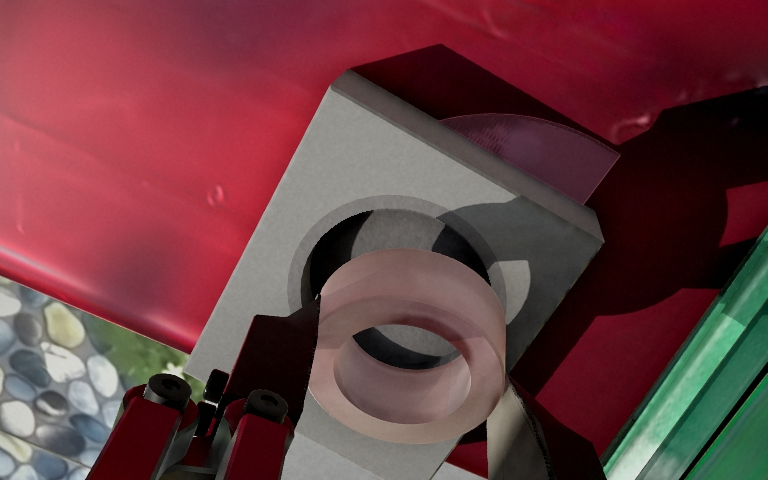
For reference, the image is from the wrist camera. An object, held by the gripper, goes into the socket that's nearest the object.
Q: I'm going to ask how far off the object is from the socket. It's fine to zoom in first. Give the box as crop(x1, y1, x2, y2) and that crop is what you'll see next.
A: crop(210, 60, 580, 430)
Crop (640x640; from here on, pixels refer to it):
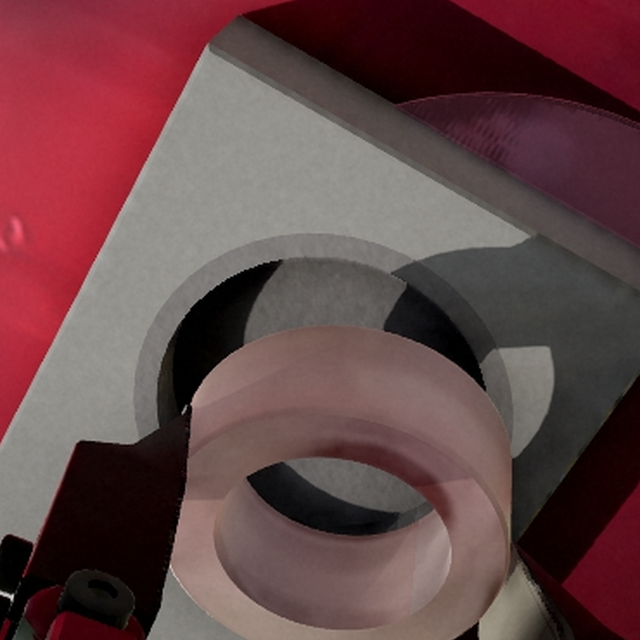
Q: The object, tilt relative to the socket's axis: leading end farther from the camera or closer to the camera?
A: Closer
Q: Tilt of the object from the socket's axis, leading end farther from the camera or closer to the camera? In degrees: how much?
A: Closer, 14°
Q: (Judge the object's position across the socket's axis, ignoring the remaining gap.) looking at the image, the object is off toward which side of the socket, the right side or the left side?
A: the right side
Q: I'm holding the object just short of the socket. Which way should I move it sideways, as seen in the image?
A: Left.
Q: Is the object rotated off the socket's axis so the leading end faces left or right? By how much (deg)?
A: Left, 3°
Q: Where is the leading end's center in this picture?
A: (346, 455)
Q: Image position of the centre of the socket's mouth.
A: (320, 415)
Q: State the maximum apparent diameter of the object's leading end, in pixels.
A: 328 px
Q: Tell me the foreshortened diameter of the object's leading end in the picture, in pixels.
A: 246 px
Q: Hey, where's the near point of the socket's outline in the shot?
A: (360, 262)
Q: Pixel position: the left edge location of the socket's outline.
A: (159, 371)
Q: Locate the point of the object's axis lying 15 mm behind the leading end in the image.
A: (332, 538)
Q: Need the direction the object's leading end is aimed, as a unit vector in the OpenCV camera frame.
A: [0.13, -0.58, 0.81]
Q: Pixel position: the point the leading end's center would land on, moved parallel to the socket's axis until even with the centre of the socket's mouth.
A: (355, 417)
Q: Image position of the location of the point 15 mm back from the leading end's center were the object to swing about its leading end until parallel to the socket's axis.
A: (332, 513)
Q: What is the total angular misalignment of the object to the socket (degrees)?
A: 14°
